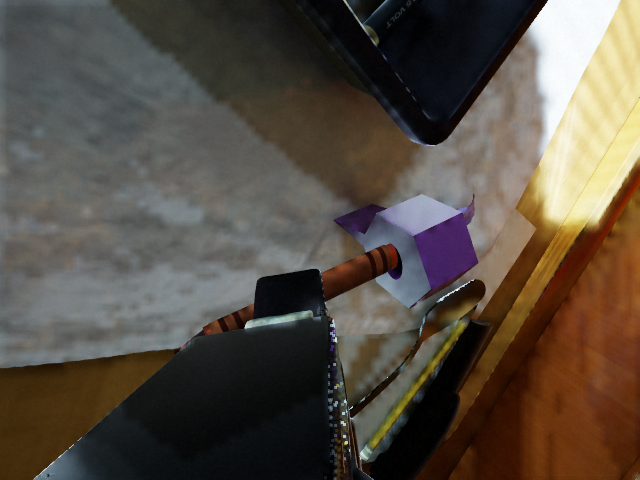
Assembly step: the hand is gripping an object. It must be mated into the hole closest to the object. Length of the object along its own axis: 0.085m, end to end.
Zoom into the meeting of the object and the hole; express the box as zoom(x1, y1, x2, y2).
zoom(310, 160, 460, 310)
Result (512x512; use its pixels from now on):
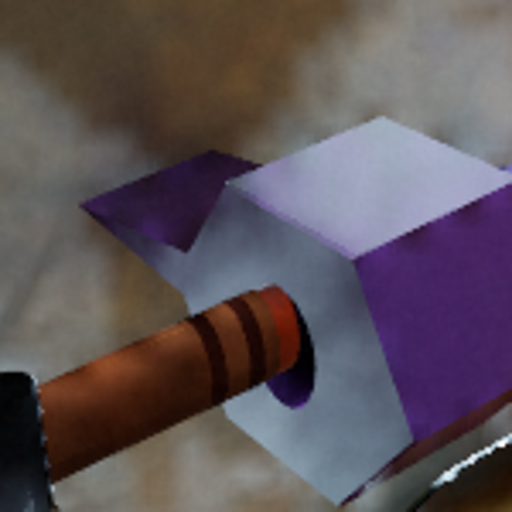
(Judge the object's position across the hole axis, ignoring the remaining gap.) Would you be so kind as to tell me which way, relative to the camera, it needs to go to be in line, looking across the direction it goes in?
Away from the camera
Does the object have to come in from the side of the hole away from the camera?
No
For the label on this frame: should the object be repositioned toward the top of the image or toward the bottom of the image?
Bottom
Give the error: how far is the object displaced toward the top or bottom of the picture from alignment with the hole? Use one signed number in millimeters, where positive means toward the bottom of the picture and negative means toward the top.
-2 mm
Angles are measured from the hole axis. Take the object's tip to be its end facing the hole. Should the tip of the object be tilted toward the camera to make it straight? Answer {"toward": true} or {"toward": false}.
{"toward": false}
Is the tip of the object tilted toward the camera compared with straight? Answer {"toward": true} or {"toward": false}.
{"toward": true}
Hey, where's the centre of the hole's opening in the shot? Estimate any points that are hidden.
(282,348)
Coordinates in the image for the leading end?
(283,324)
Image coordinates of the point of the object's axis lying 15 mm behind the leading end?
(171,376)
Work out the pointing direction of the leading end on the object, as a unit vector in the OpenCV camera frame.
[0.89, -0.37, 0.28]
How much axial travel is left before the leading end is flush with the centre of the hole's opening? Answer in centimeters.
0.6 cm
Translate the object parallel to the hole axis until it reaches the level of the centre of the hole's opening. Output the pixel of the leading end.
(321,305)
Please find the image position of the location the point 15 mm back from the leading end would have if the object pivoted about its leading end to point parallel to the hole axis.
(178,376)
